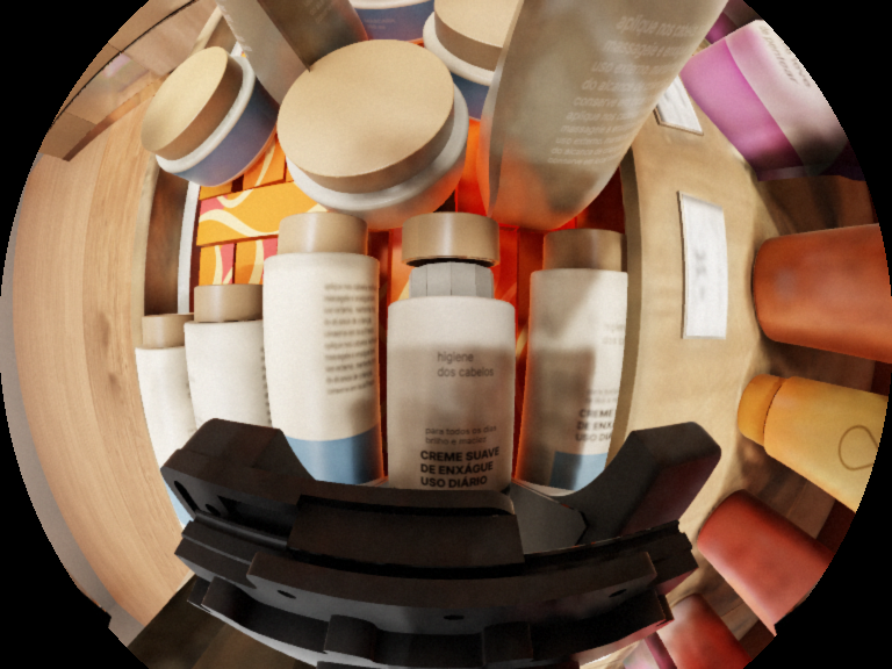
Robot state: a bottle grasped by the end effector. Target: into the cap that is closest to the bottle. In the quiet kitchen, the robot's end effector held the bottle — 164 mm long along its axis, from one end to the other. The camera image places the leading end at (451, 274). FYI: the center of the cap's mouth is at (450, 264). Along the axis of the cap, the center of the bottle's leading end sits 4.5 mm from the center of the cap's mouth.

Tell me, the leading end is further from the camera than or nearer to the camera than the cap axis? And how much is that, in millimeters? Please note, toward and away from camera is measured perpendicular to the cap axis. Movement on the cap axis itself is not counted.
Can't tell exactly from this view: probably between 10.0 mm nearer and 9.0 mm further. I'd look again from closer, or from another side.
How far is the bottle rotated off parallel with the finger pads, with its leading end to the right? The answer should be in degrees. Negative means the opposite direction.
-0.2
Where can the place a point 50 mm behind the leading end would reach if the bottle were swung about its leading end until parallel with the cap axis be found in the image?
(450, 378)
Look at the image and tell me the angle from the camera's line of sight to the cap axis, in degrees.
82.9°
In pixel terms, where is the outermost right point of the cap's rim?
(494, 265)
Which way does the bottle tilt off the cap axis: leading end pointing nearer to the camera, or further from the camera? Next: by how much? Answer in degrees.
Further, 10.0°
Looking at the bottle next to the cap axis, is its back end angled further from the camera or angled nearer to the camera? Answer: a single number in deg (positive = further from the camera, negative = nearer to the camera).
-10.0
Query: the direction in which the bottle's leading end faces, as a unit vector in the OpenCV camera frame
[0.01, -1.00, 0.07]
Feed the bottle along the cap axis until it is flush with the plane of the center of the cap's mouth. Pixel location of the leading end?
(451, 265)
